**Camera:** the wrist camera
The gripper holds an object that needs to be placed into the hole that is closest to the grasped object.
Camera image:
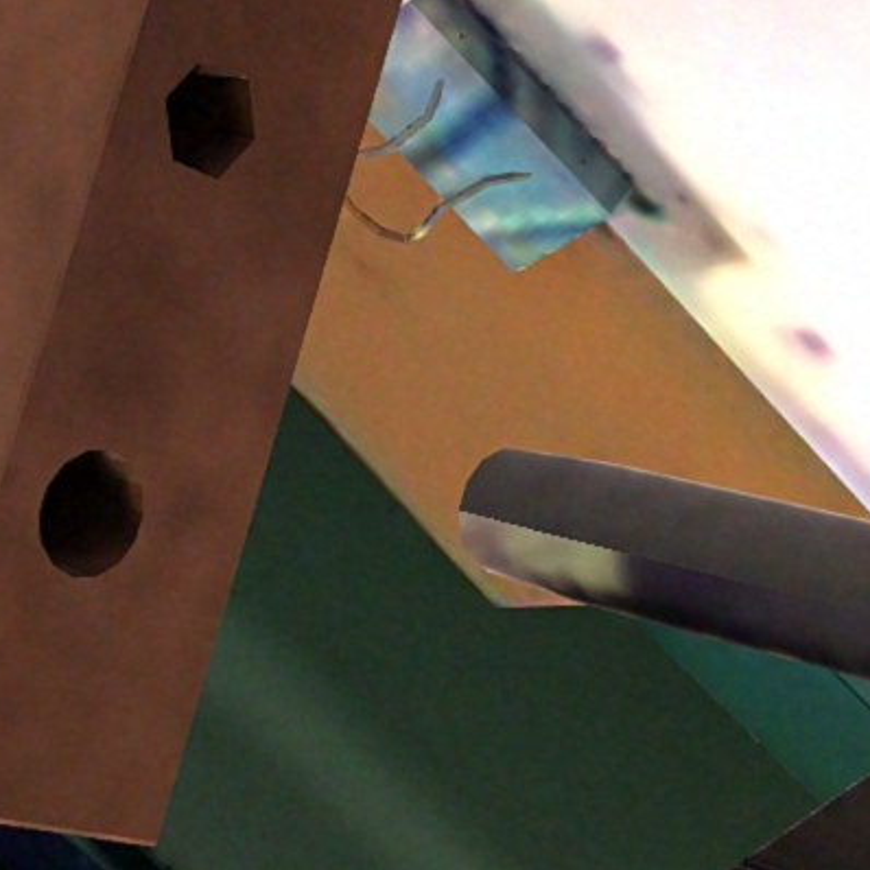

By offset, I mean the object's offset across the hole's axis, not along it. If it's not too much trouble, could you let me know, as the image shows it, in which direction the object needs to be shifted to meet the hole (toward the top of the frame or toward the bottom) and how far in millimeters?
Toward the bottom of the frame, 9.1 mm
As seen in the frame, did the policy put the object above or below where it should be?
Above
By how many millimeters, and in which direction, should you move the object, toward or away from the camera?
2.3 mm toward the camera
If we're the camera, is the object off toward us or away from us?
away from us
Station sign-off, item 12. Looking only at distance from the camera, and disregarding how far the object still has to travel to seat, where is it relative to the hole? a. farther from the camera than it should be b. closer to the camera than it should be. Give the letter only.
a
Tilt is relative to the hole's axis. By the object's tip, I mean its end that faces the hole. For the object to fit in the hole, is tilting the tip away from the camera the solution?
No
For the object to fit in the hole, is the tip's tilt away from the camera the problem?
Yes
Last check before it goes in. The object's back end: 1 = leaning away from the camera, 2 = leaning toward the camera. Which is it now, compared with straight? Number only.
2
